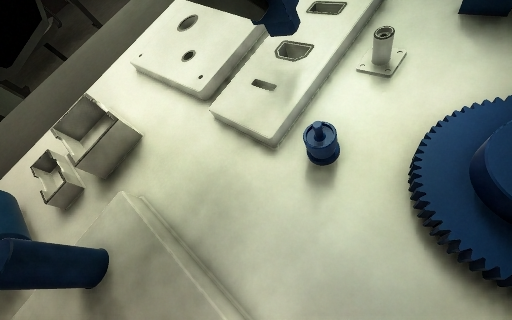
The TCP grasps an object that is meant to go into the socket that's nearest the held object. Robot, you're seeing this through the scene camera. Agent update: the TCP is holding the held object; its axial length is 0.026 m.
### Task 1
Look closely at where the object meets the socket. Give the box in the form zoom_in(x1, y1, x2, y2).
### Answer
zoom_in(220, 0, 340, 120)
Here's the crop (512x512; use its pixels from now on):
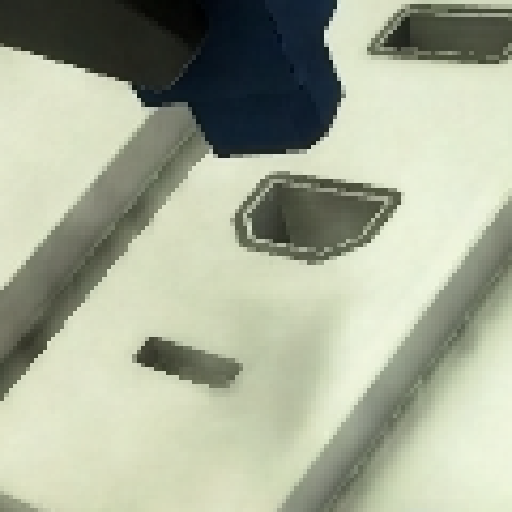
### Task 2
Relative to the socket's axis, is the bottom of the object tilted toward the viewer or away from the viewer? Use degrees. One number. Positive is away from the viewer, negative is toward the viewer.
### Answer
6
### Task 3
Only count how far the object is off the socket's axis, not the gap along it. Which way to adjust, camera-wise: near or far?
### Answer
Far.
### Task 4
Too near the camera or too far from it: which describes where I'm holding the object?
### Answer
Too near the camera.
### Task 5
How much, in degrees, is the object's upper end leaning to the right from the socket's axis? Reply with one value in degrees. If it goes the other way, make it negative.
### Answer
-8
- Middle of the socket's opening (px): (306, 217)
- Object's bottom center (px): (271, 127)
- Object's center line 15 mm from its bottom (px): (219, 16)
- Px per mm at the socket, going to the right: 7.7
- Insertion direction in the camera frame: [0.36, 0.44, 0.82]
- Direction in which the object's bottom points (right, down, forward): [0.47, 0.32, 0.82]
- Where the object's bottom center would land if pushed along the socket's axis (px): (300, 232)
